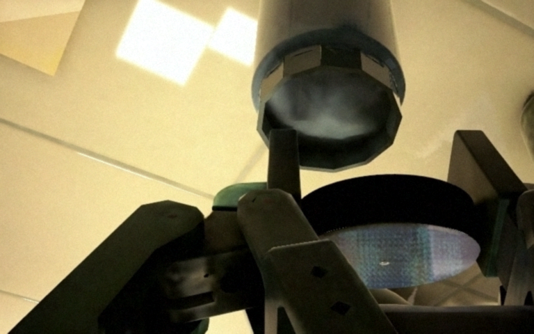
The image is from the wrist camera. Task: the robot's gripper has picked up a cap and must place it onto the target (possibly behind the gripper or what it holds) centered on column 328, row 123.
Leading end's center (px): [380, 214]
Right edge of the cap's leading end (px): [473, 210]
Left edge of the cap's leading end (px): [292, 218]
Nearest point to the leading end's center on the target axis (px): [330, 190]
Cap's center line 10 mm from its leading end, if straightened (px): [384, 247]
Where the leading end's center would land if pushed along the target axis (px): [374, 147]
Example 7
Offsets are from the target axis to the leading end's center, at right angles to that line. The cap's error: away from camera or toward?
Away from the camera.
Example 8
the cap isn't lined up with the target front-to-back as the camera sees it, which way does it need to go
forward, toward the camera
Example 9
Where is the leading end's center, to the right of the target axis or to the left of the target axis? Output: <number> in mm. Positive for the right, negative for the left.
+12
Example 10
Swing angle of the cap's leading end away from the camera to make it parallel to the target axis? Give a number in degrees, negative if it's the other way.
+15
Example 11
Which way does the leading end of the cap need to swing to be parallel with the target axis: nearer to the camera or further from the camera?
Further
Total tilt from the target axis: 15°
